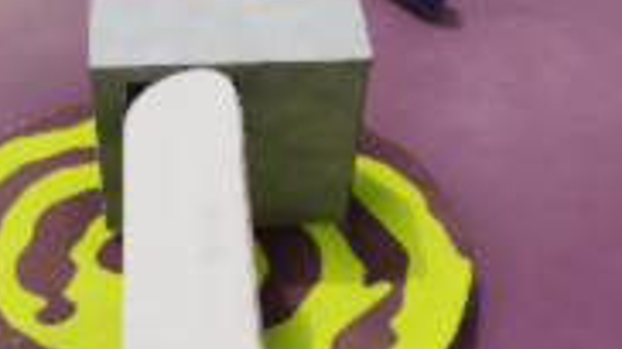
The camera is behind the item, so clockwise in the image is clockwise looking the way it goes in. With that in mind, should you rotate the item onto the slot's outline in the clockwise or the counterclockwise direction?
Rotate it in the clockwise direction.
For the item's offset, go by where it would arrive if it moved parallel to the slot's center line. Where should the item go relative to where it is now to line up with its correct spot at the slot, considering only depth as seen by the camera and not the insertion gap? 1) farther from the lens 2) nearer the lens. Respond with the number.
1
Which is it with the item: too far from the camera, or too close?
Too close to the camera, 3.3 mm.
